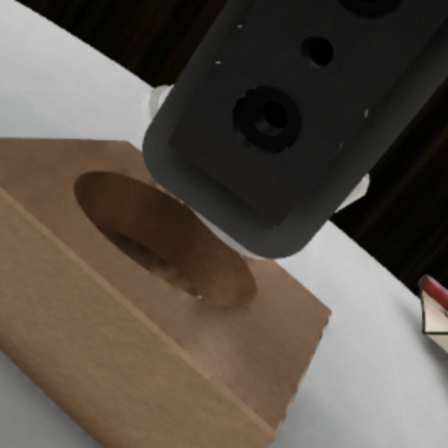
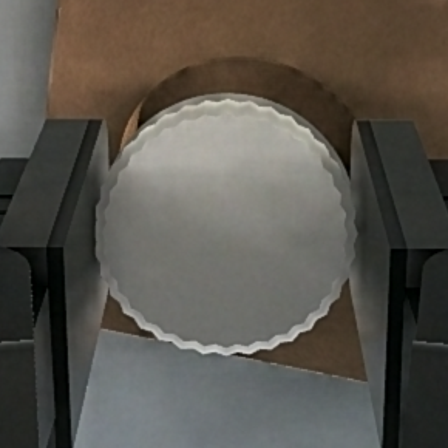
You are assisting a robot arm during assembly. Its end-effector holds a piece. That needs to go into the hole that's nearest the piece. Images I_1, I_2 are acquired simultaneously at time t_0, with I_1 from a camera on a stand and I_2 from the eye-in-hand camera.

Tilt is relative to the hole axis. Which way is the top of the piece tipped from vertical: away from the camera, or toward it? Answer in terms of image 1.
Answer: toward

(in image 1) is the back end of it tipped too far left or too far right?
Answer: right

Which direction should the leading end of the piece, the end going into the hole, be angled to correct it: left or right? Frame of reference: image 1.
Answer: right

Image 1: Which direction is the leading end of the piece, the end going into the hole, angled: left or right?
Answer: left
